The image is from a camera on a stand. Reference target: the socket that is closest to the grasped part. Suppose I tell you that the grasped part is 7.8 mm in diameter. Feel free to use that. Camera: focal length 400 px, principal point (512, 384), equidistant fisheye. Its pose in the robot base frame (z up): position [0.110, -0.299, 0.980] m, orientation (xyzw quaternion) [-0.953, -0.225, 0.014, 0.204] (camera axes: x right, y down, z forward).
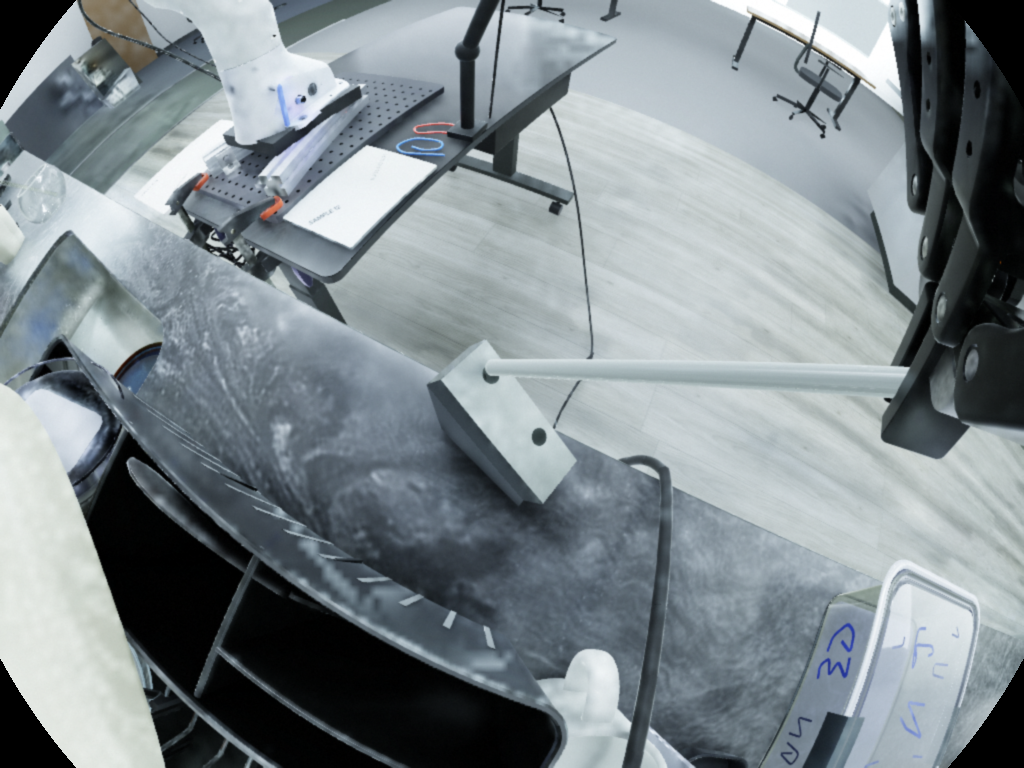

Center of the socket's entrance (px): (491, 374)
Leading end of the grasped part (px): (491, 367)
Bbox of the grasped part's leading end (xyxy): [485, 359, 498, 375]
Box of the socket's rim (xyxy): [482, 364, 499, 384]
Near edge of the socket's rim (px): (482, 376)
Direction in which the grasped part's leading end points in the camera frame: [-0.64, -0.05, 0.77]
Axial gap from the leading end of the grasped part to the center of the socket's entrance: 4.7 mm
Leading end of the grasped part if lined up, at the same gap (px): (495, 372)
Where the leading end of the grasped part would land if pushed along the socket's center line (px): (487, 368)
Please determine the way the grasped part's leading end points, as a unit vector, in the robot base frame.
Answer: [-0.69, 0.05, -0.73]
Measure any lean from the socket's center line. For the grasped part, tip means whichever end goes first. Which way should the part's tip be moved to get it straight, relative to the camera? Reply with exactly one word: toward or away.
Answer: away
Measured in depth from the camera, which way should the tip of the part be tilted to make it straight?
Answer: Away from the camera
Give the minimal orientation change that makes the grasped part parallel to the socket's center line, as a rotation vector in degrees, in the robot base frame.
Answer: [-3, -12, 2]
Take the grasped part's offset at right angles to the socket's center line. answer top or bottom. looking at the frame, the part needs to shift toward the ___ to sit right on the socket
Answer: bottom
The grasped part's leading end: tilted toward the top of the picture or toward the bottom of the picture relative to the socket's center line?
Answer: Up
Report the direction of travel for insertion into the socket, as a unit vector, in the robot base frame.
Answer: [-0.52, 0.00, -0.85]
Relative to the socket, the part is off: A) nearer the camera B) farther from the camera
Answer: A
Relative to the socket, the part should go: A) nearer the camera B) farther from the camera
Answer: B
